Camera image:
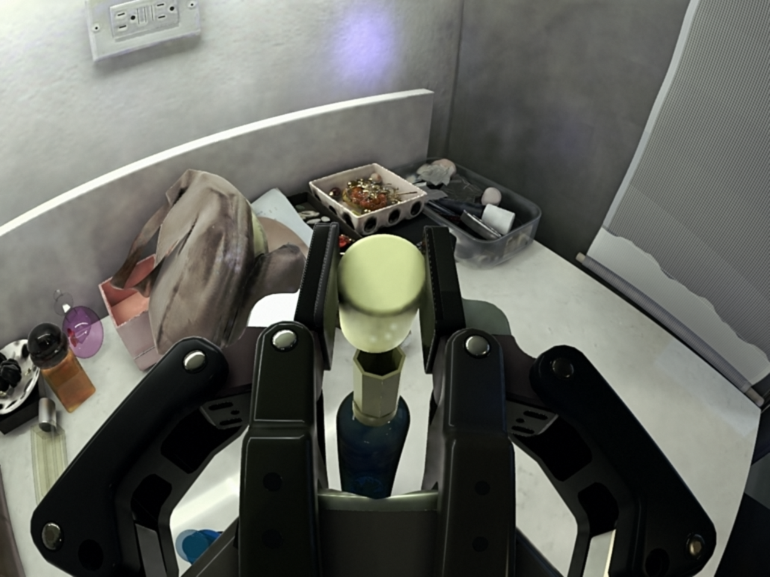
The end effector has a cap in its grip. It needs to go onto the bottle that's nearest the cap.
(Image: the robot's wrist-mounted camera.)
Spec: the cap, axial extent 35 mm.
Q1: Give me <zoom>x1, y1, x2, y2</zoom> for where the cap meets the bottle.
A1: <zoom>260, 170, 500, 410</zoom>
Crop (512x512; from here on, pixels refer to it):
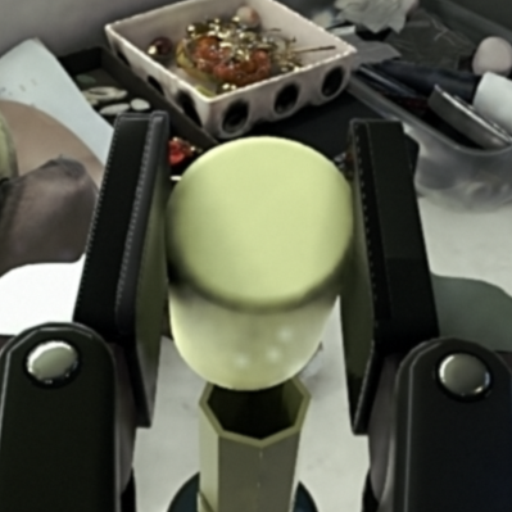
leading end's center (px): (248, 318)
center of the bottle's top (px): (255, 400)
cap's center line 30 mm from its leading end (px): (254, 236)
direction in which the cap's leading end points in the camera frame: [-0.05, 0.42, 0.90]
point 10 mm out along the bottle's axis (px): (258, 365)
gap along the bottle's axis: 22.3 mm
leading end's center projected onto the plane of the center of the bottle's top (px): (243, 400)
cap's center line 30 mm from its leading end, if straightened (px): (255, 171)
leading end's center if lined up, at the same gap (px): (261, 318)
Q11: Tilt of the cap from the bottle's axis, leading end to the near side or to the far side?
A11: far side
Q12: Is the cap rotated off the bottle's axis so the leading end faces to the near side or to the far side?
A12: far side
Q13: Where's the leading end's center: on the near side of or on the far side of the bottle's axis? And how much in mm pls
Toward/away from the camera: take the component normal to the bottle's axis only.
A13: near side, 0.2 mm
